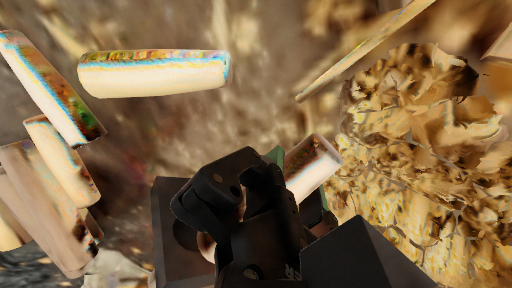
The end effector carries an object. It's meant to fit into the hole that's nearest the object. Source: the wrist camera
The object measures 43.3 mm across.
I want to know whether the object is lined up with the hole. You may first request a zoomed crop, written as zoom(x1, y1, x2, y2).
zoom(110, 68, 330, 288)
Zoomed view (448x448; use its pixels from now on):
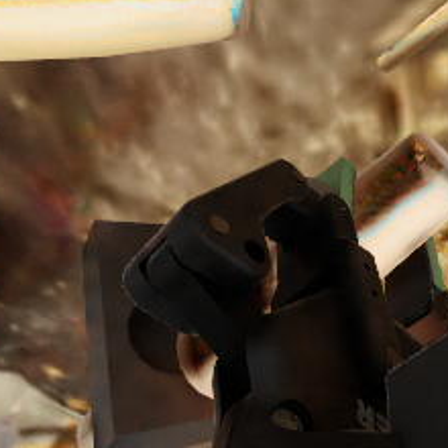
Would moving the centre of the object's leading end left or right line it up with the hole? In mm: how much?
left, 23.6 mm
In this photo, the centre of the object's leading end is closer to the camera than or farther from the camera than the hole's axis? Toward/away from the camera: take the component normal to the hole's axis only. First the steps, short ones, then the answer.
Leading end at (212, 356), hole at (175, 329)
Gap along the axis ≈ 7.0 mm
Pushed straight in, it lands at (207, 364)
Its miss has a component of 10.6 px closer to the camera
Scale that way ≈ 1.72 px/mm
Offset = 10.6 / 1.72 = 6.2 mm
Answer: closer
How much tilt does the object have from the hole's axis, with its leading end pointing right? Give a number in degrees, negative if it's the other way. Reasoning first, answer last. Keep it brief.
Leading end at (212, 356)
50 mm back along its center line: (276, 301)
If it were straight, that would be at (255, 296)
The difference has a component of 21.4 px right
At about 2.2 px/mm, that's 21.4 / 2.2 = 9.7 mm
Its tail end leans asin(9.7 / 50) = 11° that way, so its leading end points left
Answer: -11
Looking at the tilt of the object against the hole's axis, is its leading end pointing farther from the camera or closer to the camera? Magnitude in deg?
closer, 7°
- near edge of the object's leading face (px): (194, 390)
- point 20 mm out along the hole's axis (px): (189, 306)
